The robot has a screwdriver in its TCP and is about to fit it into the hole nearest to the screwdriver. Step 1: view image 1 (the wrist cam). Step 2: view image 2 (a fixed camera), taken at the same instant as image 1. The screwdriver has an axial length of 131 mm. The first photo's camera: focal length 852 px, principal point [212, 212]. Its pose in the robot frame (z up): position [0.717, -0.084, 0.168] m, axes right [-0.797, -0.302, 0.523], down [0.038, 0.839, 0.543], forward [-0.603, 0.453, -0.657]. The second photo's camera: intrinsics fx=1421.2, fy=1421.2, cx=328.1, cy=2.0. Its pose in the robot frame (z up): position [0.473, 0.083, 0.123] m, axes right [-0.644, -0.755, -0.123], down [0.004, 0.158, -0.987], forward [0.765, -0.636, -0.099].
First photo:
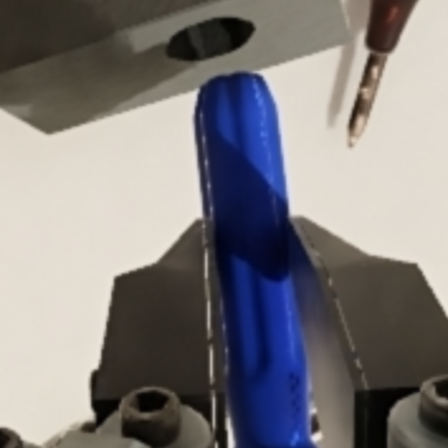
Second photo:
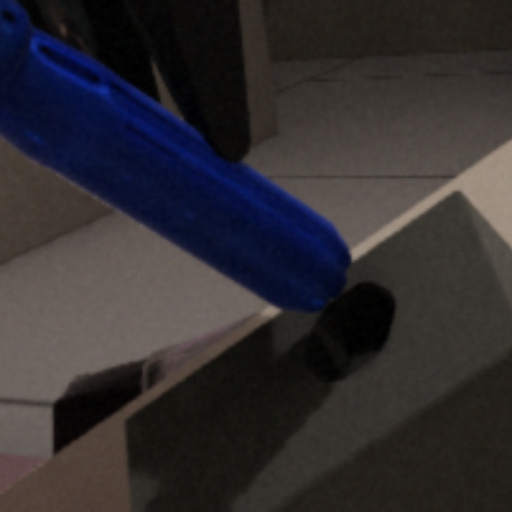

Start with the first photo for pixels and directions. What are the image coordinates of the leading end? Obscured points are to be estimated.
[231, 77]
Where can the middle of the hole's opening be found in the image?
[209, 40]
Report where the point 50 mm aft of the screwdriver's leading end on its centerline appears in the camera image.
[265, 379]
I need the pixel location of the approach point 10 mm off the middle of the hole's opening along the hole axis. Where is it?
[222, 93]
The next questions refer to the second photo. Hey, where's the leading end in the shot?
[327, 279]
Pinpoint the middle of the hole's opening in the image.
[349, 330]
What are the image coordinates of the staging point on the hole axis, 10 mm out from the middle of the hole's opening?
[309, 291]
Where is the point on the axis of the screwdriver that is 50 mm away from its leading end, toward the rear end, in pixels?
[61, 105]
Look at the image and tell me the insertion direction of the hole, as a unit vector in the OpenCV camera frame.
[0.58, 0.66, 0.48]
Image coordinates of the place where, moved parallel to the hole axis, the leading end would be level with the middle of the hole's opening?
[360, 312]
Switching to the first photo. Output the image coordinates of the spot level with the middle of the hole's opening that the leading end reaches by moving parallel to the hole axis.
[220, 31]
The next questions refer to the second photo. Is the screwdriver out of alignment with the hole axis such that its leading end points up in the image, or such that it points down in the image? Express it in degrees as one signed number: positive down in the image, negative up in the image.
-9
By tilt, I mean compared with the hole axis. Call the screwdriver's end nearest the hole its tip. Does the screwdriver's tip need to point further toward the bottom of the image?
Yes
